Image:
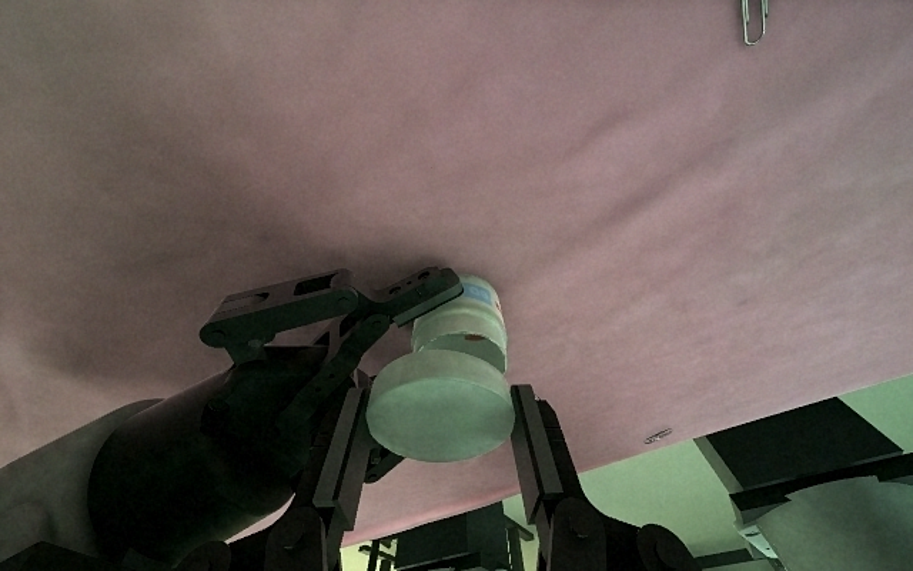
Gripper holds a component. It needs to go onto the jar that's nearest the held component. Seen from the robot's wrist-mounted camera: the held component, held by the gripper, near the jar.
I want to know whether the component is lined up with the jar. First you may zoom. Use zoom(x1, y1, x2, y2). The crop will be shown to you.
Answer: zoom(300, 280, 510, 490)
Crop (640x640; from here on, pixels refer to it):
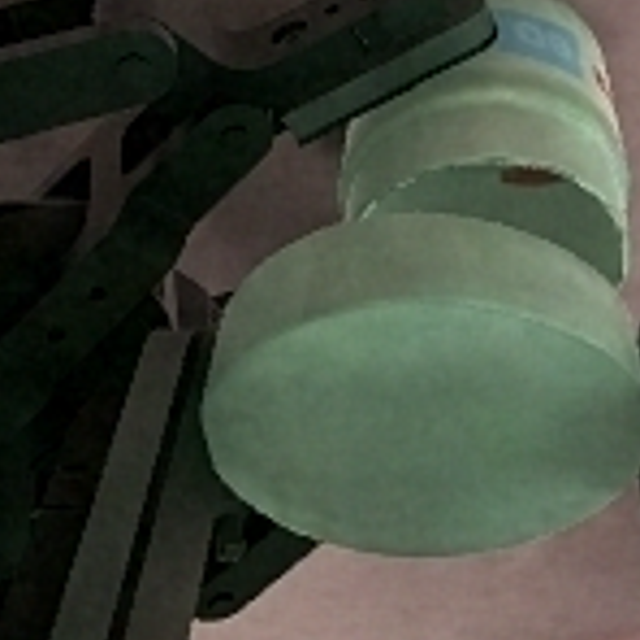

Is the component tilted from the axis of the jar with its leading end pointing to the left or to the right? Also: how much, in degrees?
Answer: 0°

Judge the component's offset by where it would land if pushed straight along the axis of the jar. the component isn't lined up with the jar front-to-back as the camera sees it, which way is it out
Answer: forward, toward the camera

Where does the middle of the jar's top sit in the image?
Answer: (484, 265)

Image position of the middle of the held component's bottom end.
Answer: (428, 352)

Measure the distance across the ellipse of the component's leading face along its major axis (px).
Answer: 413

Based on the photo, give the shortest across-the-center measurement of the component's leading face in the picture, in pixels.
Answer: 260

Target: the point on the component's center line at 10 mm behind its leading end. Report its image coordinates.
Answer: (426, 423)

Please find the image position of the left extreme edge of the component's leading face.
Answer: (221, 354)

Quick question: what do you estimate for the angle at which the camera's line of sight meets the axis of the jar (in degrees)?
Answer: 49

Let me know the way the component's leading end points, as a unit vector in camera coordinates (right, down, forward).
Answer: [-0.02, -0.56, 0.83]

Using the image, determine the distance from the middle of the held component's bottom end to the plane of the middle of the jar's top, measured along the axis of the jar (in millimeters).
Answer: 21.5

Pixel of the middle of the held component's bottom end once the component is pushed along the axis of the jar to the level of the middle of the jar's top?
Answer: (432, 230)

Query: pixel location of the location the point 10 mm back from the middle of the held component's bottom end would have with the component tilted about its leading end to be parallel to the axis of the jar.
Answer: (426, 422)
